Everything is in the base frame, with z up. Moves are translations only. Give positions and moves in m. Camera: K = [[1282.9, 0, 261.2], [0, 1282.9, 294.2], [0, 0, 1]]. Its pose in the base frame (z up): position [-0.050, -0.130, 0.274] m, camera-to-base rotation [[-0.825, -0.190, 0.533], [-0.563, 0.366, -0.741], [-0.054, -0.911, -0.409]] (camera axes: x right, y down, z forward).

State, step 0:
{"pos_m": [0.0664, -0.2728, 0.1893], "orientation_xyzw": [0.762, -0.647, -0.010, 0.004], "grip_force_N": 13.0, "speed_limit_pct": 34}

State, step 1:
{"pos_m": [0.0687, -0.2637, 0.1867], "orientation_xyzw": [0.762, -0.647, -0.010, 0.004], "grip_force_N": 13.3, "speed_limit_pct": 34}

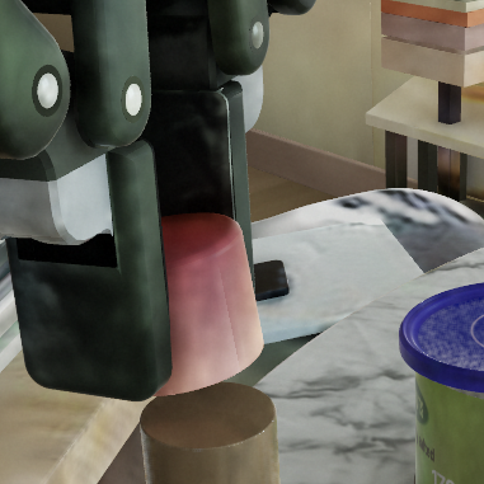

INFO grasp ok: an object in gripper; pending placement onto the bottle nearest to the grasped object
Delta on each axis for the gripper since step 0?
[0.0023, 0.0091, -0.0026]
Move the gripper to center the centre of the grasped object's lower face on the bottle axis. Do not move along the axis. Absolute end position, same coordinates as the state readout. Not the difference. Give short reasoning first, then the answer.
Now at [0.0687, -0.2637, 0.1867]
Move by [-0.0030, -0.0009, 0.0000]
x: 0.0687 - 0.0030 = 0.0657
y: -0.2637 - 0.0009 = -0.2646
z: 0.1867 + 0.0000 = 0.1867
Final answer: [0.0657, -0.2646, 0.1867]
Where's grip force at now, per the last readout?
13.3 N
